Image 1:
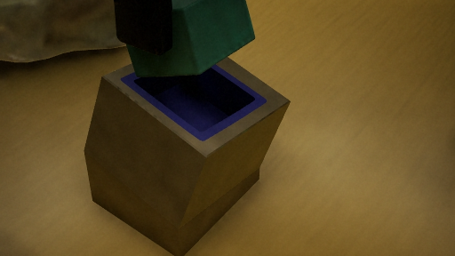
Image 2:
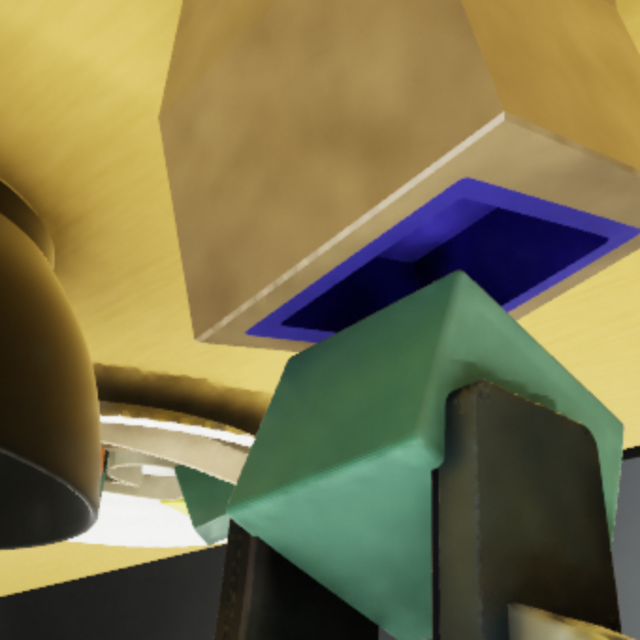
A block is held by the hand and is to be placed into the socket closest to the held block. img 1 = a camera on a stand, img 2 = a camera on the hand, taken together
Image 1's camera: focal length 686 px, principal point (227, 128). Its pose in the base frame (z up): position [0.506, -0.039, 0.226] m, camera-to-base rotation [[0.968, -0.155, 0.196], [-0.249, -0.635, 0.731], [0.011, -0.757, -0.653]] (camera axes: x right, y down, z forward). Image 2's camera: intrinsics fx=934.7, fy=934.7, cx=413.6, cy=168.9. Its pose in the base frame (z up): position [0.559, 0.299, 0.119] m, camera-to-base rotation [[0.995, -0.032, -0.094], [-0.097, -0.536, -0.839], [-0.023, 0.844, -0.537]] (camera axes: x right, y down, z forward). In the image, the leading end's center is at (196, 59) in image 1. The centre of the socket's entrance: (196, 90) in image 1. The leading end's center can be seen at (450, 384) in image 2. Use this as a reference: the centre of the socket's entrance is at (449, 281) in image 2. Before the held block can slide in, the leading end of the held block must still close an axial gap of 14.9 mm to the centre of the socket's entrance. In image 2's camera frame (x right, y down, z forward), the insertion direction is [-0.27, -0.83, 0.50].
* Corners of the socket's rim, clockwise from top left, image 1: (132, 81), (192, 52), (256, 99), (201, 133)
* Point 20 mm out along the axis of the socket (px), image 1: (210, 50)
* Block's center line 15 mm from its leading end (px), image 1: (185, 22)
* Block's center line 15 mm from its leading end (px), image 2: (426, 476)
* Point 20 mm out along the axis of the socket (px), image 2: (490, 409)
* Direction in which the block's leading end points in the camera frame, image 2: [0.24, -0.60, 0.76]
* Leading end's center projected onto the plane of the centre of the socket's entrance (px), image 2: (421, 289)
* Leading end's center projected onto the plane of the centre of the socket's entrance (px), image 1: (186, 89)

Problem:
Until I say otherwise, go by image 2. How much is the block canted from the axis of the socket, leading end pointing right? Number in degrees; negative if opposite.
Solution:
25

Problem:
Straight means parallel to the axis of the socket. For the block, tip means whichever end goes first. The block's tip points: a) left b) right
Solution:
b

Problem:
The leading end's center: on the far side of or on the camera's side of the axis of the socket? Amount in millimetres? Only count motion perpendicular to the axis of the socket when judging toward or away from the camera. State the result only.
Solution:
0.0 mm

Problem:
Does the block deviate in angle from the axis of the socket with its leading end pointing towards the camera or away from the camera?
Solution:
Away

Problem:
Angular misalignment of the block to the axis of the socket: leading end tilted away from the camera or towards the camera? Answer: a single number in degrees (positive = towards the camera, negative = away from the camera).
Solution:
-26

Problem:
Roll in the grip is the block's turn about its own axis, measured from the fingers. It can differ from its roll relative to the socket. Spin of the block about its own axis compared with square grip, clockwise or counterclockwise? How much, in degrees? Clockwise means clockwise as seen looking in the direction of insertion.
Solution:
0°

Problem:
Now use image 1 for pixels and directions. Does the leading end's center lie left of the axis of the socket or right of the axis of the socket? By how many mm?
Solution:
3.8 mm left

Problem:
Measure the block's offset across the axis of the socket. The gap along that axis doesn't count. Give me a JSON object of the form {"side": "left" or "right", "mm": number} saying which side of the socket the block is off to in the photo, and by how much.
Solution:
{"side": "left", "mm": 3.8}
